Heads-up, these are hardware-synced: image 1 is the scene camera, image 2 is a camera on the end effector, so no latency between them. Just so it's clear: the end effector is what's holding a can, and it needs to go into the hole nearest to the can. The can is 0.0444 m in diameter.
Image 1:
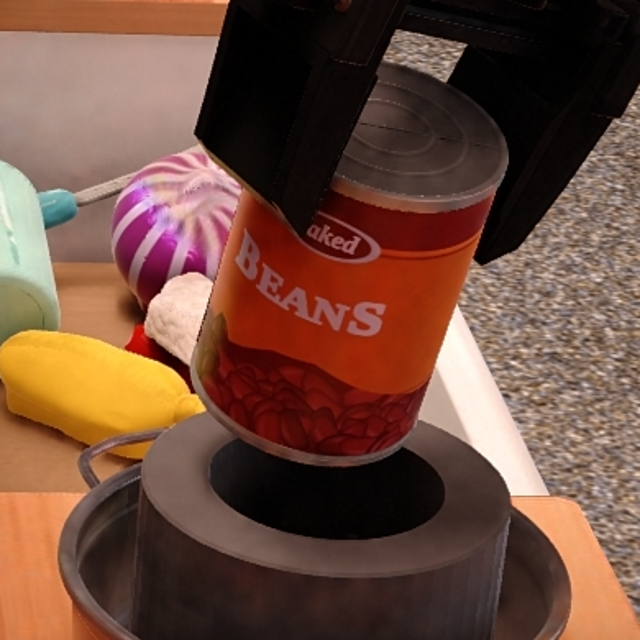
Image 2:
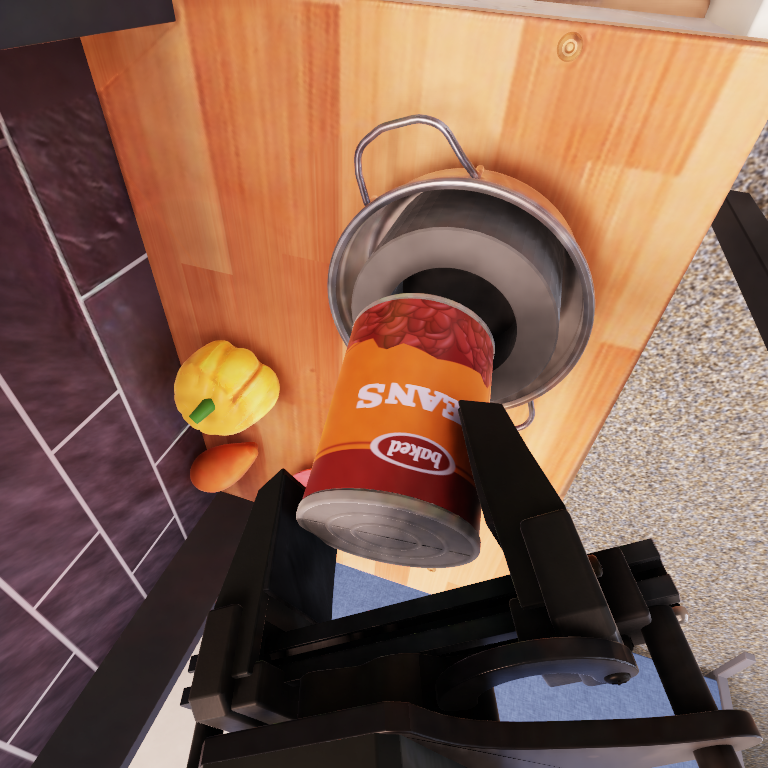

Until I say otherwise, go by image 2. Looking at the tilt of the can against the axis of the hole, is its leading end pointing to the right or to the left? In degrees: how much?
9.1 deg left
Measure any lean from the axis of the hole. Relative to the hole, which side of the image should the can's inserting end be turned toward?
Right
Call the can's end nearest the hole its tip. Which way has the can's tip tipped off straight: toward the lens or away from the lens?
Toward the lens, by 11.0°.
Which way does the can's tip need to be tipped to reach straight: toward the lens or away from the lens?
Away from the lens, by 11.0°.
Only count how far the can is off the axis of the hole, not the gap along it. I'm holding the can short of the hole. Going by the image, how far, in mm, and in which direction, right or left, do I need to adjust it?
6.0 mm, right
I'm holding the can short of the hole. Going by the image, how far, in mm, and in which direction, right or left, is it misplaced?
6.0 mm, left
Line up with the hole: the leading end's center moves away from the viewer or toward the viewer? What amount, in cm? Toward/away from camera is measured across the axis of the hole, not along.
0.31 cm away
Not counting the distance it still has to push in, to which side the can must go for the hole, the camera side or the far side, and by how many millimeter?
To the far side, 3.1 mm.
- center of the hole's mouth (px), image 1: (326, 480)
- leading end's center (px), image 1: (303, 391)
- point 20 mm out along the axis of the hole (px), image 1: (336, 387)
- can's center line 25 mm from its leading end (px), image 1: (336, 287)
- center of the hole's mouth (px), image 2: (448, 328)
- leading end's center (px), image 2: (422, 344)
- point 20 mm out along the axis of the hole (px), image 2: (435, 364)
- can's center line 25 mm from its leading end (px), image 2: (409, 411)
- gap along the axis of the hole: 1.71 cm
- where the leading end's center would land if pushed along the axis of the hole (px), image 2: (434, 315)
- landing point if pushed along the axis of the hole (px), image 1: (295, 470)
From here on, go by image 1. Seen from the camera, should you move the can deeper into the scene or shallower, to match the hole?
Shallower
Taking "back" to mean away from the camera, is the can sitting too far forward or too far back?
too far back
